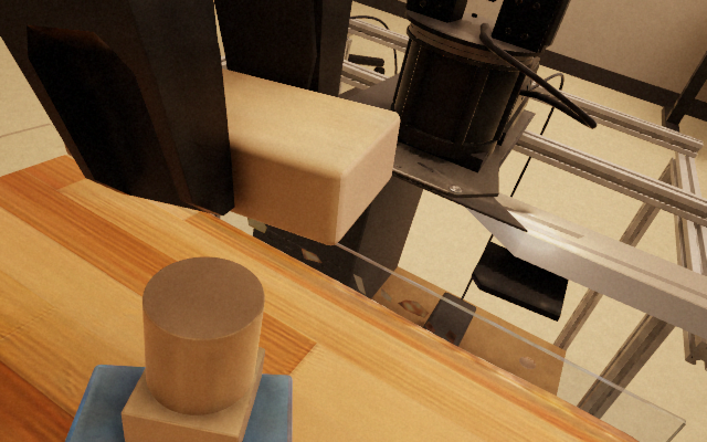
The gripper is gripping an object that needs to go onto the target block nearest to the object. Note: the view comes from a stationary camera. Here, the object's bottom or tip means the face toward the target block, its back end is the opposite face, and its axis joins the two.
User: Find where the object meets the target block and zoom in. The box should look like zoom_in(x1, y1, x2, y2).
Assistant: zoom_in(0, 12, 430, 442)
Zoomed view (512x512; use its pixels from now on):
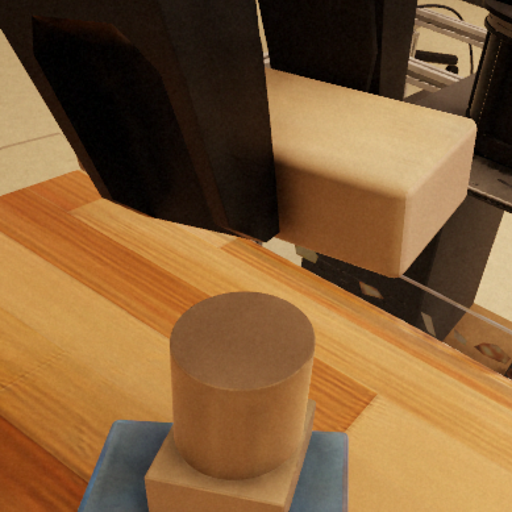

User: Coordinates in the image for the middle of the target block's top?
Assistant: (245, 335)

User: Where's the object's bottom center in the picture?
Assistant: (276, 187)

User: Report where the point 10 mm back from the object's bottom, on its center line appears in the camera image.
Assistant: (273, 134)

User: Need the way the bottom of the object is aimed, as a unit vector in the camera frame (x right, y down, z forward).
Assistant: [-0.09, 0.82, 0.56]

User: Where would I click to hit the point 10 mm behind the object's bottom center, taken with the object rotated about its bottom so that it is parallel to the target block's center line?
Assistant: (281, 135)

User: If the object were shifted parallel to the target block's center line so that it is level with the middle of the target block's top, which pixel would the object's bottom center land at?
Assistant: (263, 337)

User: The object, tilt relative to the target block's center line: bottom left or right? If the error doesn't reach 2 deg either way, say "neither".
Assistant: Right

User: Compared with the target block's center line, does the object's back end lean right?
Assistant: No

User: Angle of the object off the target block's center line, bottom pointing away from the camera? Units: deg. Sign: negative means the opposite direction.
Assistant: -1

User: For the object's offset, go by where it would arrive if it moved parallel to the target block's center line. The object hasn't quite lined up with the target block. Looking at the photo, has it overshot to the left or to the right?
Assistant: It has overshot to the right.

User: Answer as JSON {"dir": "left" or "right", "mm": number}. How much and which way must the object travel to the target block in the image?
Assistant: {"dir": "left", "mm": 3.7}
